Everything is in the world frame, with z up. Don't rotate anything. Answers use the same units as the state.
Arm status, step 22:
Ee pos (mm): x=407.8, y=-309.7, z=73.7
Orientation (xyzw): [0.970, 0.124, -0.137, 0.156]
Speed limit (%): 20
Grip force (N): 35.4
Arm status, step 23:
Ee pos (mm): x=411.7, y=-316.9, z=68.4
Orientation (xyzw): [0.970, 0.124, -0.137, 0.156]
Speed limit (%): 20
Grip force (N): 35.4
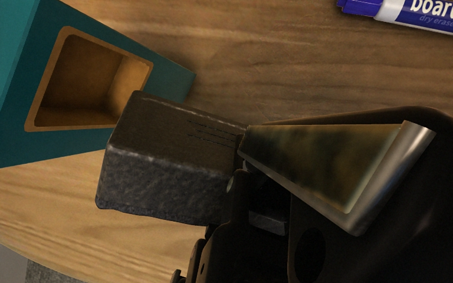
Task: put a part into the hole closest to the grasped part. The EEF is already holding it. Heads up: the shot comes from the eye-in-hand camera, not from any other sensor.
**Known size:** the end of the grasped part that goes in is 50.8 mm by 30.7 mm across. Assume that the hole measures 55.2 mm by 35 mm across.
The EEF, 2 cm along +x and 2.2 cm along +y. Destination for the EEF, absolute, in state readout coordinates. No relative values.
x=431.7, y=-294.9, z=68.4

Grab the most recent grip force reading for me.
35.4 N

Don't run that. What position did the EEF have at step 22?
x=407.8, y=-309.7, z=73.7
